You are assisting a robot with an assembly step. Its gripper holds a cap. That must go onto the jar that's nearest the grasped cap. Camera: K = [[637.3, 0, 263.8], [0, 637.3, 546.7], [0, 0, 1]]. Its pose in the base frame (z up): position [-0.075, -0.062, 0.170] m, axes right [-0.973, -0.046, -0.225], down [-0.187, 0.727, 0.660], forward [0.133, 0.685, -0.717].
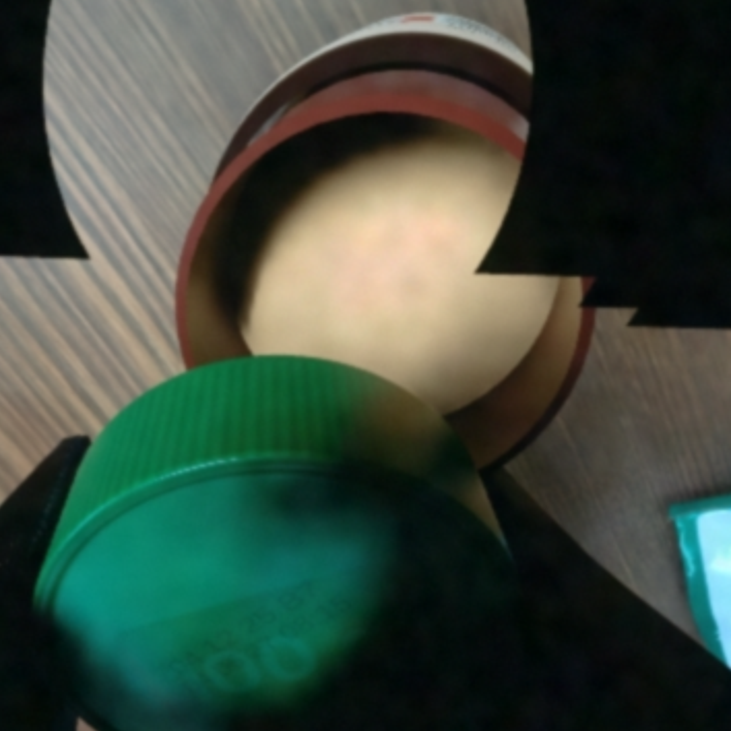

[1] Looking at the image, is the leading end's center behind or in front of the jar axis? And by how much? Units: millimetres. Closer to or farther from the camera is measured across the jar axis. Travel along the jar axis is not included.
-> 33.0 mm behind

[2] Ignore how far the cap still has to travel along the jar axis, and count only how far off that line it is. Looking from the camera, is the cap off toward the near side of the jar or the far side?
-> Far side

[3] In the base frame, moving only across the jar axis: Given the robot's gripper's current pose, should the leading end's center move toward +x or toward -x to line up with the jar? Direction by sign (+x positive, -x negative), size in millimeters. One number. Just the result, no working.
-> -9.2

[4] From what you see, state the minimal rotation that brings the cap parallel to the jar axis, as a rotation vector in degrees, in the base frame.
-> [-3, 13, 0]

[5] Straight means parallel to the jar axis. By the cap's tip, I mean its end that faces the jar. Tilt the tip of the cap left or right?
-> Right

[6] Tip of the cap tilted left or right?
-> Left

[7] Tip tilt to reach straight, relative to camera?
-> 4.5° toward the camera.

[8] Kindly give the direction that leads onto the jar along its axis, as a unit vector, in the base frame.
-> [0.00, 0.00, -1.00]
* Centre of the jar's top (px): (369, 341)
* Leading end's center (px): (276, 547)
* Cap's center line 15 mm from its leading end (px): (276, 613)
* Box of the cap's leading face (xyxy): [70, 353, 484, 675]
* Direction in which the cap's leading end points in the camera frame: [0.01, -0.65, 0.76]
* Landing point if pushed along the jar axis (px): (290, 502)
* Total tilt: 12.8°
